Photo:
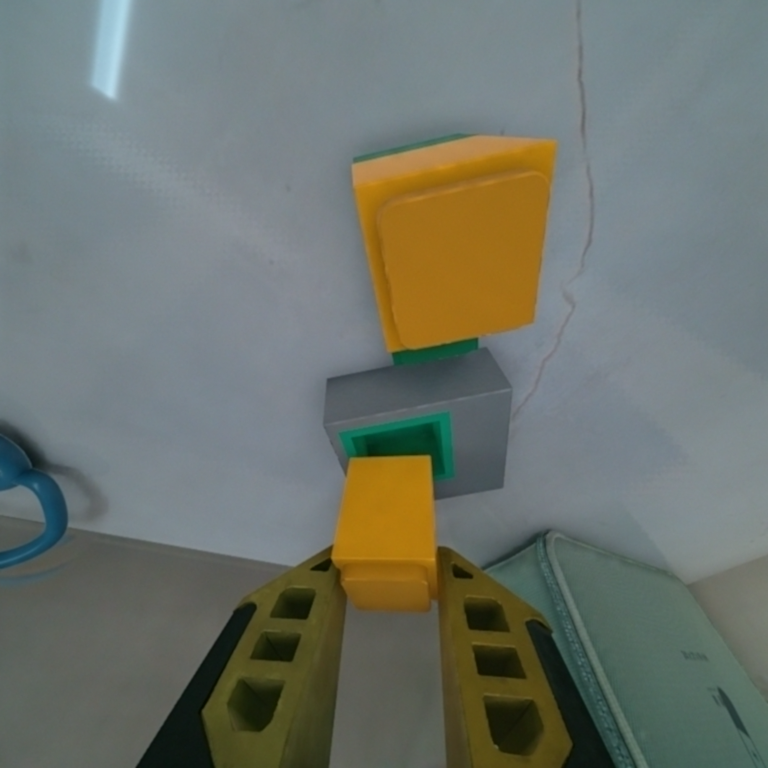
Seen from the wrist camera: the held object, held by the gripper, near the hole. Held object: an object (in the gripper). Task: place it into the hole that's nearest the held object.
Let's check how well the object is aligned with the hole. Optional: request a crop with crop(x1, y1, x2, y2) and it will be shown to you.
crop(270, 400, 530, 660)
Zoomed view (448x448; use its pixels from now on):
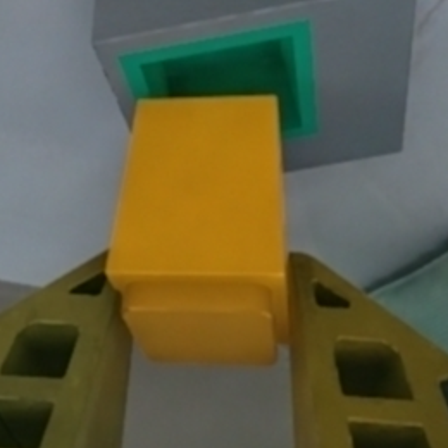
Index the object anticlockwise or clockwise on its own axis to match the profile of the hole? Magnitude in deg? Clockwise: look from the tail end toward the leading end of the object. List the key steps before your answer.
Across its leading end, its midline runs from (150,140) to (279,137)
Matched to the hole, that would run from (151,142) to (279,136)
So it's rolled about 2° clockwise
=> 2° anticlockwise
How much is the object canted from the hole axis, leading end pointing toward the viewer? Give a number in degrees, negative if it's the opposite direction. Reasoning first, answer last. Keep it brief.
Leading end at (214,139)
30 mm back along its center line: (207,265)
If it were straight, that would be at (230,265)
The difference has a component of 1.2 px toward the viewer
At about 2.21 px/mm, that's 1.2 / 2.21 = 0.5 mm
Its tail end leans asin(0.5 / 30) = 1° that way, so its leading end points away from the viewer
=> -1
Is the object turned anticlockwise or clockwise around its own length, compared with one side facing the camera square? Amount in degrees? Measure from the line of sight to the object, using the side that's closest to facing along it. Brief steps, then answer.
Across its leading end, its midline runs from (150,140) to (279,137)
Square to the camera, that would run from (149,134) to (279,143)
So it's rolled about 9° anticlockwise
=> 9° anticlockwise
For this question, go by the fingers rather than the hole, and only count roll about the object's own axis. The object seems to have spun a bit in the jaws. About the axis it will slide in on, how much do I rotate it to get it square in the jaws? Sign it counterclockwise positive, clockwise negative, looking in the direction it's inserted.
-5°
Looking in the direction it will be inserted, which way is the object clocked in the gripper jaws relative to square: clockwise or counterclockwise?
Counterclockwise
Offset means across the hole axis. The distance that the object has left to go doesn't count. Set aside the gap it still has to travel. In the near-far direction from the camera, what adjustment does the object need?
Move it nearer the camera.
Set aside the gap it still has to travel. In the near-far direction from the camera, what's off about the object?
It's too far from the camera.
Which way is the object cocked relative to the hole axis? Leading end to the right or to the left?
right
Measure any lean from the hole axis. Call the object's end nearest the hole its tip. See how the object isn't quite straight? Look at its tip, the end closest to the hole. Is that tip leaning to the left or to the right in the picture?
Right
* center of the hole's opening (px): (226,98)
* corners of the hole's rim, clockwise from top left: (139,64), (292,35), (302,127), (171,151)
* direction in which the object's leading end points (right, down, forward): [0.07, -0.62, 0.78]
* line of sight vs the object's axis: 55°
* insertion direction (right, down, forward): [-0.09, -0.62, 0.78]
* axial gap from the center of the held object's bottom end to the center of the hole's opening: 6.8 mm
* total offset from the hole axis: 7.7 mm
